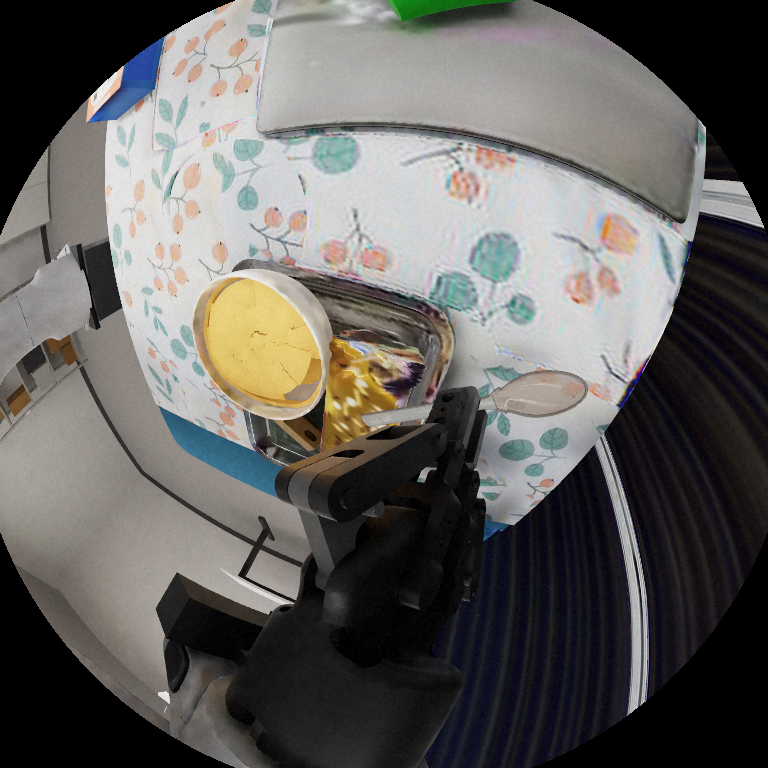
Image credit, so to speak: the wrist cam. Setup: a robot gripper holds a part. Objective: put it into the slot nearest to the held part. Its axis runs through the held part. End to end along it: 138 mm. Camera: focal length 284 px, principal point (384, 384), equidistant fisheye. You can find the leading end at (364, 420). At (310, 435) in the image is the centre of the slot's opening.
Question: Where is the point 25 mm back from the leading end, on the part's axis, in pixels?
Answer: (395, 416)
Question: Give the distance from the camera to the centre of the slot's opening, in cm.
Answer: 27.8 cm
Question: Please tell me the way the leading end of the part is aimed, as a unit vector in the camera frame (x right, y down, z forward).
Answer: [-0.80, 0.17, 0.57]
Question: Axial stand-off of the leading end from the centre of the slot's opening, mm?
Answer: Unclear at this size: probably 82 to 111 mm. A closer look would help.
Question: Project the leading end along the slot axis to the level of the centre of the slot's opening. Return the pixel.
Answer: (311, 437)
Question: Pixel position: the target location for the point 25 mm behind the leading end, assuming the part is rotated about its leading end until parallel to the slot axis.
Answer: (386, 413)
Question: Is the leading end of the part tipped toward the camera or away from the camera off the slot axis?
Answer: Toward
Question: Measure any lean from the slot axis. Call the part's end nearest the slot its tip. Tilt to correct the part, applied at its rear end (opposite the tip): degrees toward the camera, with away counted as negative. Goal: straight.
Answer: 15.8°
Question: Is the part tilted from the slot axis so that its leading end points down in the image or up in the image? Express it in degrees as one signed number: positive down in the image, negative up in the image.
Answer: -8.7
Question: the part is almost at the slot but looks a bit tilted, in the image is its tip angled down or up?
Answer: its tip is angled up.
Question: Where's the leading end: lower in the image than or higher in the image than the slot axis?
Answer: Lower
